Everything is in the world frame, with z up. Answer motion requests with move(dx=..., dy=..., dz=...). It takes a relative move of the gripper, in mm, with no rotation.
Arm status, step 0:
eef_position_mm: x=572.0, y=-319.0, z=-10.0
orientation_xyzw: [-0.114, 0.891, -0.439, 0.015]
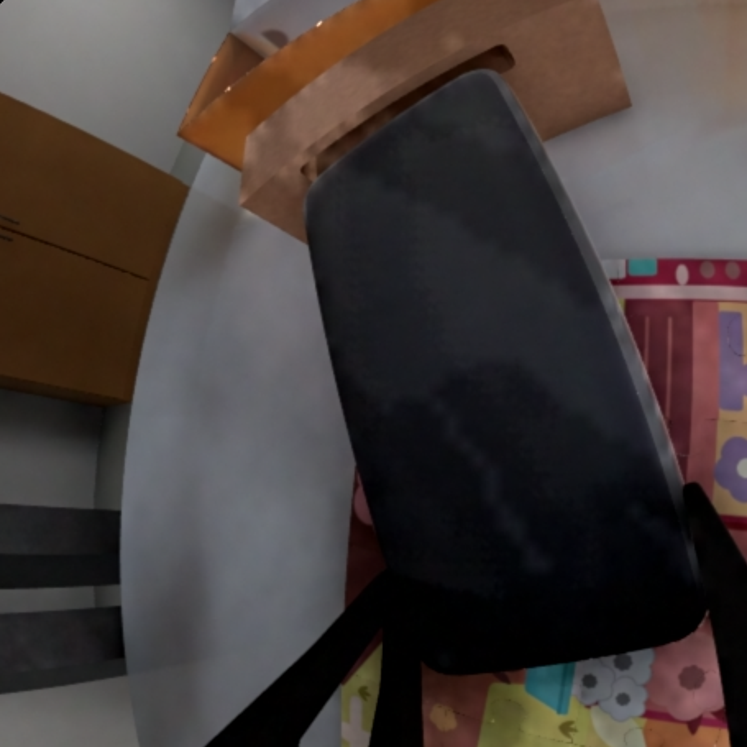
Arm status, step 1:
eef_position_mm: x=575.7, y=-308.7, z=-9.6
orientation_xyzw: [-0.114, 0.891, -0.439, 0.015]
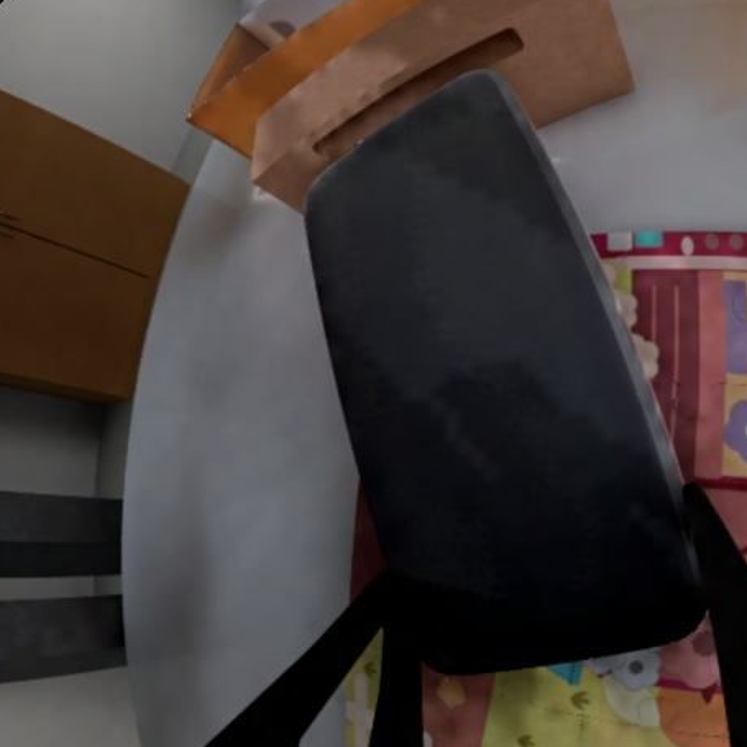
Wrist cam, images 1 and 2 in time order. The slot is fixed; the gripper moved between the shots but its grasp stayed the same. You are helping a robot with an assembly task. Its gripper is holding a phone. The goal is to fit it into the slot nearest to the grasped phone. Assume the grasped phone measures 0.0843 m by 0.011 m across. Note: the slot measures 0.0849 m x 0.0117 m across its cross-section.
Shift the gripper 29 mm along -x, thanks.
move(dx=-29.0, dy=0.0, dz=0.0)
